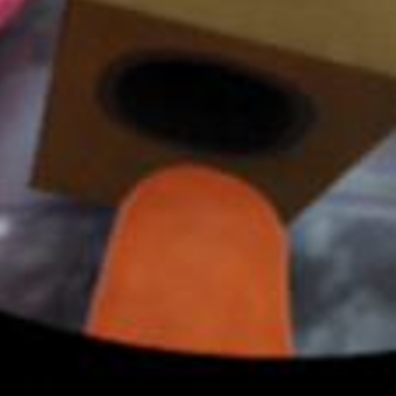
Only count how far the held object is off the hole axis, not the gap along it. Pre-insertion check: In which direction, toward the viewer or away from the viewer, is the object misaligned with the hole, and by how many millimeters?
Away from the viewer, 7 mm
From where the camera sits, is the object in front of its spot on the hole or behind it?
behind
